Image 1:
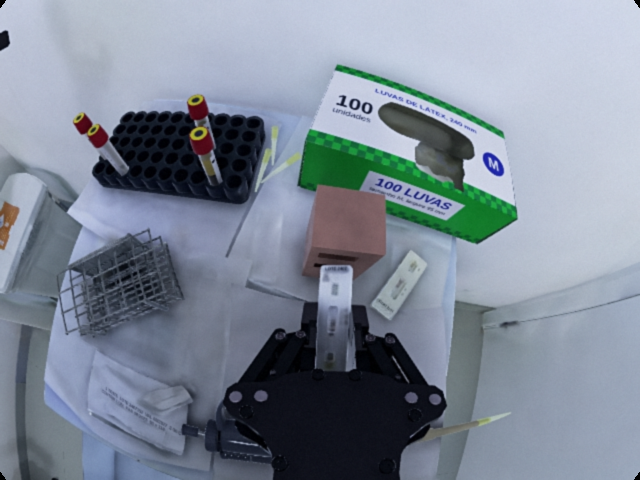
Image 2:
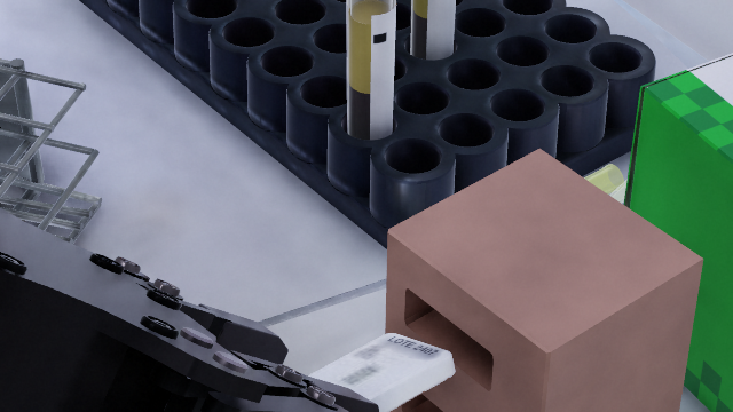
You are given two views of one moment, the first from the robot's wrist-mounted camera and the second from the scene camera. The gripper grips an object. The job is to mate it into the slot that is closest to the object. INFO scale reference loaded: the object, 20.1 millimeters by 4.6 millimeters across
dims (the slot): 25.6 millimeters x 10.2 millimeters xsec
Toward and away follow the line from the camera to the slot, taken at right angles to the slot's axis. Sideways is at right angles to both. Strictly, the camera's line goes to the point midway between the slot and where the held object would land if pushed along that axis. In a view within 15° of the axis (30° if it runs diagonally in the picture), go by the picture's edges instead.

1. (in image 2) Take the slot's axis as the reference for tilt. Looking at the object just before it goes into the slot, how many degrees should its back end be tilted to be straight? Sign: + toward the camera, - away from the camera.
-2°
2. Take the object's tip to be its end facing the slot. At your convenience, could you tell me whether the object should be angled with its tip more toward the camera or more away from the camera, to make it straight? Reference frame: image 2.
Toward
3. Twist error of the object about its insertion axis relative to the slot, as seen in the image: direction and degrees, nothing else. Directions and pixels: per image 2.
counterclockwise 22°
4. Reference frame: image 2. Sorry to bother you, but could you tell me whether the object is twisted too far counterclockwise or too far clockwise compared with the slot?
Counterclockwise
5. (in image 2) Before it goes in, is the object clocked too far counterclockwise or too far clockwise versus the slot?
counterclockwise
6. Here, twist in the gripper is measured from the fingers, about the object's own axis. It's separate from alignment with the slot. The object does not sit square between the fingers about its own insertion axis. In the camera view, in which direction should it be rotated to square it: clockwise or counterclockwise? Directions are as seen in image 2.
Clockwise
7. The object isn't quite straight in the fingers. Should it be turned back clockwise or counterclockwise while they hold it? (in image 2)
It should be turned back clockwise, 15 degrees.
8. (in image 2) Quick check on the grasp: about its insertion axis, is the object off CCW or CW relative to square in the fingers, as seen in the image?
CCW
